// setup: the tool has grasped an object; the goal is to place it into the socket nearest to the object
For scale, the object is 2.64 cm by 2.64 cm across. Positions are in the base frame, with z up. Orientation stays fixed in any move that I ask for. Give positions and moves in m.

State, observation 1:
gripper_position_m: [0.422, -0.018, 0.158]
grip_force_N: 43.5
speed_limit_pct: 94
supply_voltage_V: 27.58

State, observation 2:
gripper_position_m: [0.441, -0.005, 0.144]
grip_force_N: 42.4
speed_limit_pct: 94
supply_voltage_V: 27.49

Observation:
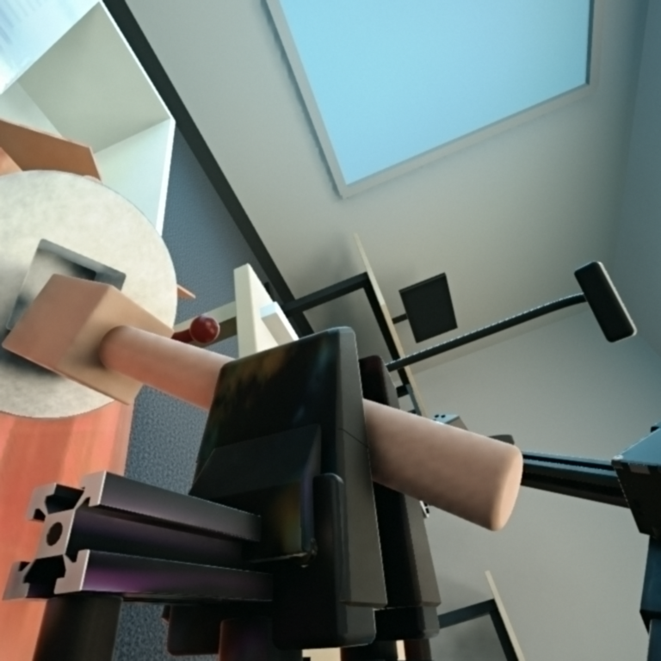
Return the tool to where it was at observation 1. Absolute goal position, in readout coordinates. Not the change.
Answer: [0.422, -0.018, 0.158]
